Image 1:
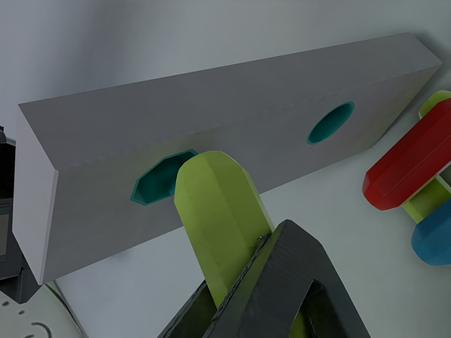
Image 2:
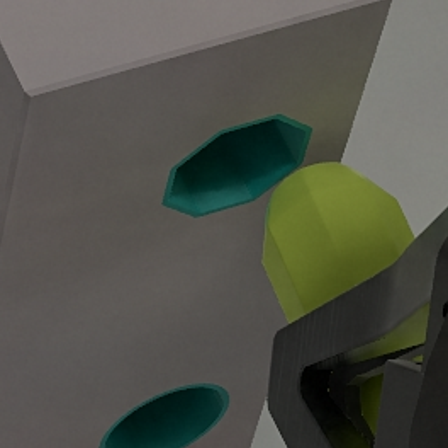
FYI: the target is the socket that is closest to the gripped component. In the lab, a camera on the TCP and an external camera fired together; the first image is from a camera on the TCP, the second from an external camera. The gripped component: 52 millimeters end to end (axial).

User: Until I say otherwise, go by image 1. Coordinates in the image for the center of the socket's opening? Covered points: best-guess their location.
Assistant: (167, 178)
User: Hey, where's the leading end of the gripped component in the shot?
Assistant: (201, 164)
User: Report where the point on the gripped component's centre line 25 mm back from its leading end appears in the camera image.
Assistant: (241, 253)
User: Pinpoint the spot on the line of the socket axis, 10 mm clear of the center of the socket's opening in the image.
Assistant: (187, 207)
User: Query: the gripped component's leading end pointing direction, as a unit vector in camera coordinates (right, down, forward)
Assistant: [-0.39, -0.84, 0.38]
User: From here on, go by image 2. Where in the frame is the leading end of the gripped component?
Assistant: (312, 193)
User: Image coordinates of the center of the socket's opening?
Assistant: (237, 166)
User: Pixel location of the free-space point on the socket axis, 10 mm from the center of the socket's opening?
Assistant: (267, 226)
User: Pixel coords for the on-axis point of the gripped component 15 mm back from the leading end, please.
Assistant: (349, 275)
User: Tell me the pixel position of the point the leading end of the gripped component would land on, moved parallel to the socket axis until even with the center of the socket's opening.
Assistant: (298, 165)
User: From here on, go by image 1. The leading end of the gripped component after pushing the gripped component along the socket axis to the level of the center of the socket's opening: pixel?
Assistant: (191, 150)
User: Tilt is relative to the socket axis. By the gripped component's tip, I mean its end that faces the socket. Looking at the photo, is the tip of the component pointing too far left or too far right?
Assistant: It's pointing too far right.
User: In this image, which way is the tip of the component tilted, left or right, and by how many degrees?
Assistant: Right, 11.2 degrees
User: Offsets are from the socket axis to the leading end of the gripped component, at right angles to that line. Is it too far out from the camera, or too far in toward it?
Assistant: Too far in toward the camera, 6 mm.
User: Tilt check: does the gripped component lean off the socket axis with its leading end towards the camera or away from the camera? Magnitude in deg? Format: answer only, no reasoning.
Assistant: Towards, 0.2 degrees
